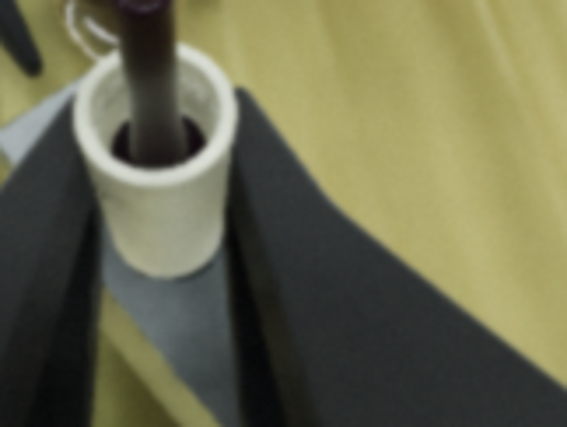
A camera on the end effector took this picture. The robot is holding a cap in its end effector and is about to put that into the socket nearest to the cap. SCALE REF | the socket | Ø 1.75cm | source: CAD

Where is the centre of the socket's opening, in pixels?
x=170, y=227

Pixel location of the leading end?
x=167, y=226

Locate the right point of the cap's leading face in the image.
x=222, y=223

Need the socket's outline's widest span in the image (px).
117 px

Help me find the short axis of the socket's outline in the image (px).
107 px

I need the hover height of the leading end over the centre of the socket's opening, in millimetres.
6 mm

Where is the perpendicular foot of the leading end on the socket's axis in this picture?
x=169, y=214

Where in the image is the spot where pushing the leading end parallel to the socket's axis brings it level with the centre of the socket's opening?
x=167, y=239

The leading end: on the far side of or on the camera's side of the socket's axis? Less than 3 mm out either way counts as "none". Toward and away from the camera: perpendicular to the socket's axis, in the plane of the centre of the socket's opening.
none
